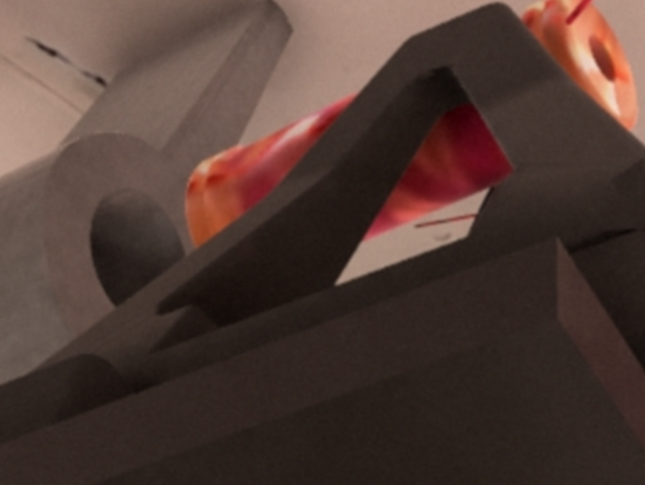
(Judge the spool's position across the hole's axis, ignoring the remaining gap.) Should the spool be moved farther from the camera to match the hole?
Yes

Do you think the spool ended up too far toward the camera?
Yes

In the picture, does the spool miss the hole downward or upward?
It misses downward in the picture.

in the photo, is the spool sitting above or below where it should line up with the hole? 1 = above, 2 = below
2

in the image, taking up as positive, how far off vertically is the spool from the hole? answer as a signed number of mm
-0.8 mm
